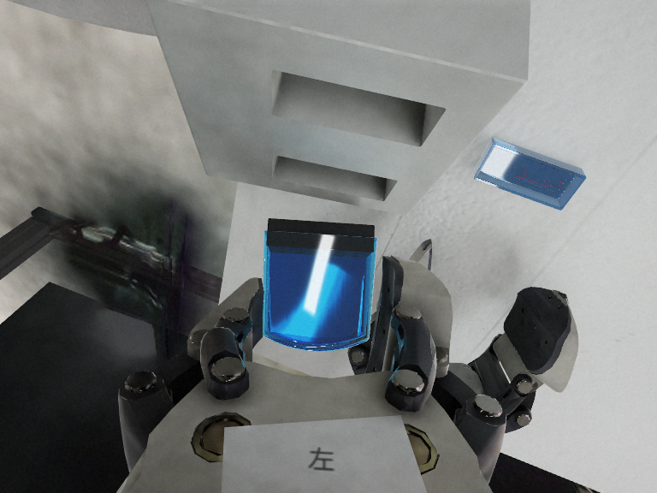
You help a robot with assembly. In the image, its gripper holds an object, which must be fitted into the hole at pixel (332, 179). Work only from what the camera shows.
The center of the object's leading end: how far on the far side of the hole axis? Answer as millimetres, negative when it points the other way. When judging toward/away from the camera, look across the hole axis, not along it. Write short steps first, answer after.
Leading end at (320, 225), hole at (332, 179)
Gap along the axis ≈ 13.2 mm
Pushed straight in, it lands at (325, 198)
Its miss has a component of 19.8 px away from the camera
Scale that way ≈ 0.93 px/mm
Offset = 19.8 / 0.93 = 21.3 mm
Answer: +21.3
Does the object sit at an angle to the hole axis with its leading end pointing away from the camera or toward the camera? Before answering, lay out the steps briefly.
If it were straight, the object would be seen about 71° from end-on
It's seen about 76° from end-on
Its tail end leans 76 - 71 = 5° away from the camera, so its leading end points toward the camera
Answer: toward
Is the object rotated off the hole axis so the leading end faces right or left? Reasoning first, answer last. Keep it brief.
Leading end at (320, 225)
50 mm back along its center line: (314, 337)
If it were straight, that would be at (300, 335)
The difference has a component of 14.1 px right
At about 2.34 px/mm, that's 14.1 / 2.34 = 6.0 mm
Its tail end leans asin(6.0 / 50) = 7° that way, so its leading end points left
Answer: left
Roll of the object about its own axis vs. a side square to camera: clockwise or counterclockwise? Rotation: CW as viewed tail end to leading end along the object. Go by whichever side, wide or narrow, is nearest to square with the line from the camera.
clockwise
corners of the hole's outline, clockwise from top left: (272, 154), (398, 180), (383, 201), (272, 178)
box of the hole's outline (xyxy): [272, 154, 398, 201]
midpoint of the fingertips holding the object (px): (318, 295)
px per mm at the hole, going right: 2.4
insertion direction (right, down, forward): [0.16, -0.95, 0.28]
